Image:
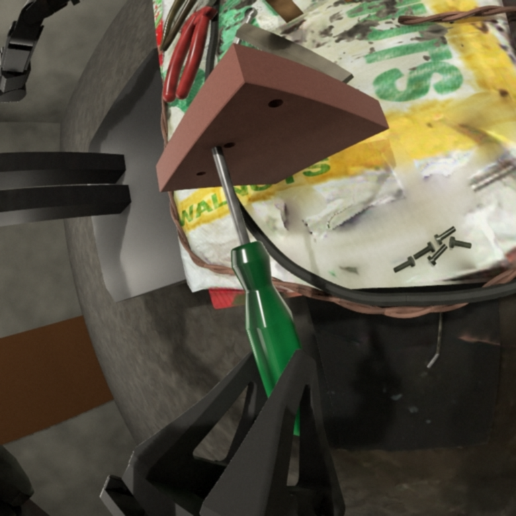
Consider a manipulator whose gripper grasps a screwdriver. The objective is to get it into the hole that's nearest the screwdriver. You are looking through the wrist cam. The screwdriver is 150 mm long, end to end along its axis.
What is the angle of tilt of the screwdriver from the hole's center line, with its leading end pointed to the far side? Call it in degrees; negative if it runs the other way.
1
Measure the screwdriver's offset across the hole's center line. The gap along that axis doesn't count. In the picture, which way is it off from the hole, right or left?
left
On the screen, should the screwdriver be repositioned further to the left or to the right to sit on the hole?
It should be repositioned further to the right.
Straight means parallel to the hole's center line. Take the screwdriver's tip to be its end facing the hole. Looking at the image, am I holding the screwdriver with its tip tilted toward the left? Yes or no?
Yes
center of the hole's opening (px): (229, 145)
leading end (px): (216, 147)
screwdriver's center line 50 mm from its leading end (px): (246, 247)
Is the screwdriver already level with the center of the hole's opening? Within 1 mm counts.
yes
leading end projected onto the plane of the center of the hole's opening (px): (216, 146)
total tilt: 4°
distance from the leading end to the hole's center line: 6.7 mm
